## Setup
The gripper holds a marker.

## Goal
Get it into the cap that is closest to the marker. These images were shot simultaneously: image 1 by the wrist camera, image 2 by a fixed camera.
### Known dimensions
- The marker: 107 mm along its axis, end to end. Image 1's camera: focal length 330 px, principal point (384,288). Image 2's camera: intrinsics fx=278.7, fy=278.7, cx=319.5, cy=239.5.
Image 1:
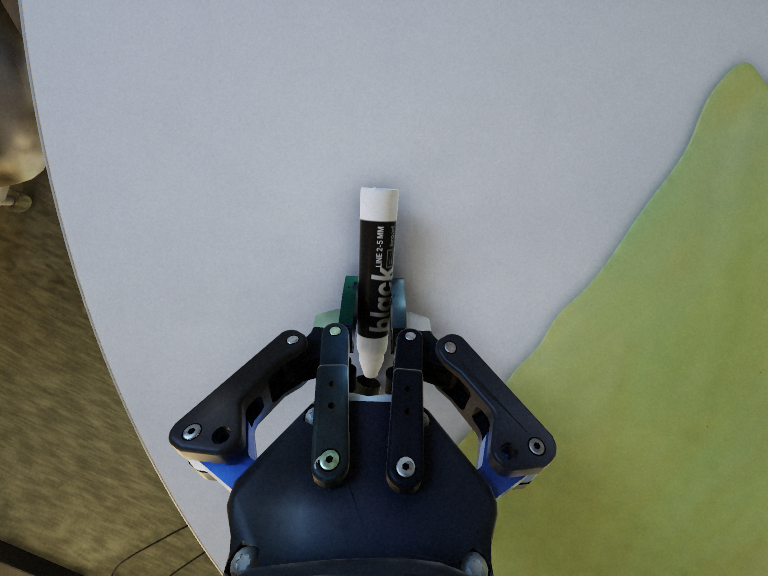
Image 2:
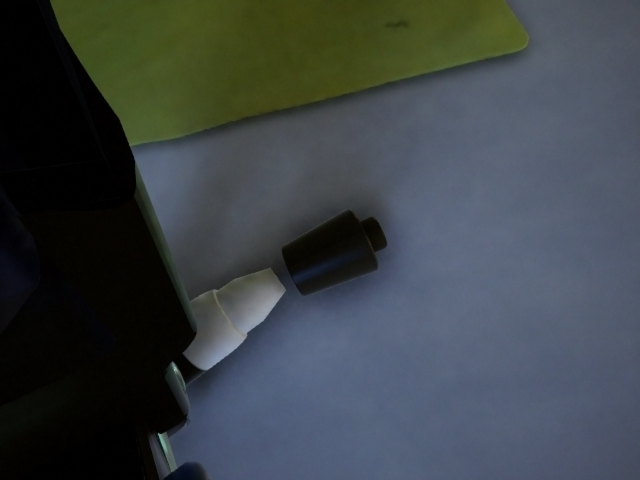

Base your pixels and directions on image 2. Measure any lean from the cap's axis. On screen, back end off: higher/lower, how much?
Lower, 11°
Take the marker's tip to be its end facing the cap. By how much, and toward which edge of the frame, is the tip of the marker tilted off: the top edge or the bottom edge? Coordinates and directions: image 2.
11° toward the top edge
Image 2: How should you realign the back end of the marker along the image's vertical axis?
Tilt it up
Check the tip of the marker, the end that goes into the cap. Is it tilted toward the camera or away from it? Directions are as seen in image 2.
Away from it
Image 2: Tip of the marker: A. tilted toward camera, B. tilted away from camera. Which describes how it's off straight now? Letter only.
B
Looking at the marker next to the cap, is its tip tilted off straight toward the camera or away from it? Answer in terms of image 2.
Its tip is tilted off away from the camera.
